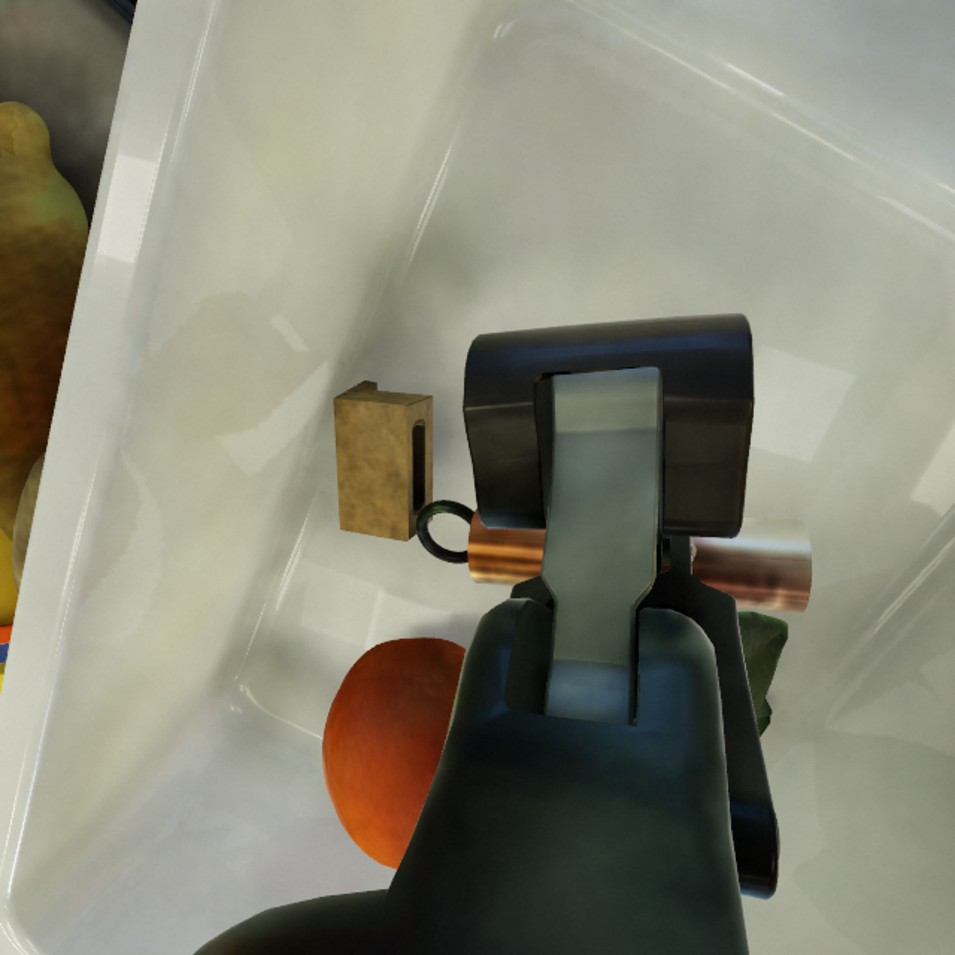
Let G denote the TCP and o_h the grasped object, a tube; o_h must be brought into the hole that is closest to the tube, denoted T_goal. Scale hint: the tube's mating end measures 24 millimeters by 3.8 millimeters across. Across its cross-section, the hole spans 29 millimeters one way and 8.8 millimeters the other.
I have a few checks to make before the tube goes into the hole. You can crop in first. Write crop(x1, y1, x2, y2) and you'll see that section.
crop(260, 340, 620, 700)
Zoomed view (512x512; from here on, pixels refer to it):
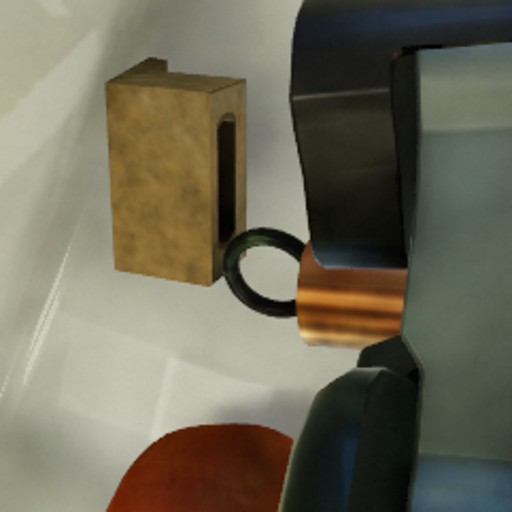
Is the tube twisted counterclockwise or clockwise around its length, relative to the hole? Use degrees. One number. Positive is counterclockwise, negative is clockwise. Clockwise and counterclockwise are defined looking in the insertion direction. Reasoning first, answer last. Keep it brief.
Across its leading end, its midline runs from (218, 250) to (227, 290)
Matched to the hole, that would run from (221, 247) to (225, 293)
So it's rolled about 15° counterclockwise
So: 15
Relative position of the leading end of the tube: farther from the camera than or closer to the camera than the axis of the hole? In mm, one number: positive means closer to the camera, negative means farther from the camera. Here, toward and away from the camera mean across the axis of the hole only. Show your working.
Leading end at (223, 270), hole at (226, 181)
Gap along the axis ≈ 0.9 mm
Pushed straight in, it lands at (219, 270)
Its miss has a component of 6.9 px farther from the camera
Scale that way ≈ 1.8 px/mm
Offset = 6.9 / 1.8 = 3.8 mm
So: -3.8
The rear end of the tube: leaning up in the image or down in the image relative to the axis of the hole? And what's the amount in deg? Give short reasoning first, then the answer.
Leading end at (223, 270)
30 mm back along its center line: (350, 279)
If it were straight, that would be at (349, 292)
The difference has a component of 13.0 px up in the image
At about 4.65 px/mm, that's 13.0 / 4.65 = 2.8 mm
Its rear end leans asin(2.8 / 30) = 5° that way, so its leading end points down in the image
So: 5° up
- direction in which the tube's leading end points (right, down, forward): [-0.95, -0.03, 0.31]
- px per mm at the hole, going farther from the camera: 1.8
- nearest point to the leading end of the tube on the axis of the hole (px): (230, 182)
